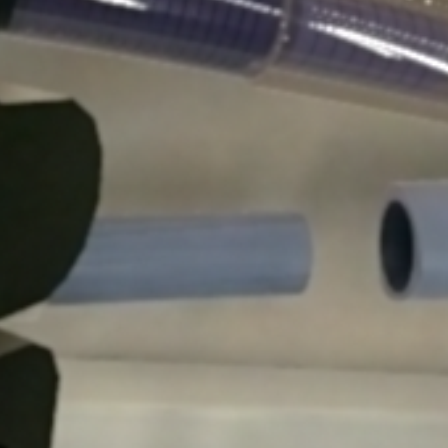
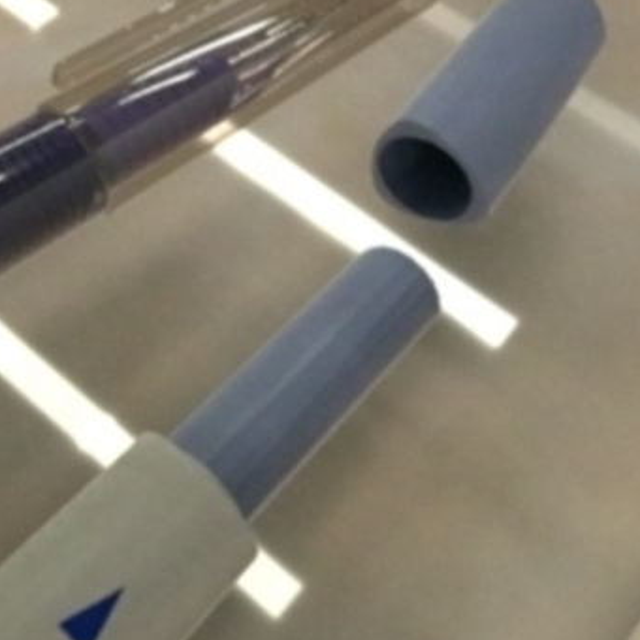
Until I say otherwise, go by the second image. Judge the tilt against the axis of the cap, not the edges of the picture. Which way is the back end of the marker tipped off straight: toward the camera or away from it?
The back end is tipped toward the camera.
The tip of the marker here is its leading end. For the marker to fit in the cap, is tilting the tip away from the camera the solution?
No
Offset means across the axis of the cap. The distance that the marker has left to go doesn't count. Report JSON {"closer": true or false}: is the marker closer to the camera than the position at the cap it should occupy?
{"closer": false}
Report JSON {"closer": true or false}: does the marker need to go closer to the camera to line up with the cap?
{"closer": true}
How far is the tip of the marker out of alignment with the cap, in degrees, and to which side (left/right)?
6 degrees, right
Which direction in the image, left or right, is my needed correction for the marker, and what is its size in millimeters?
Left, 4.1 mm
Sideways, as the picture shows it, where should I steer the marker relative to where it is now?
Further left
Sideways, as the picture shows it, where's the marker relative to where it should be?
Too far right
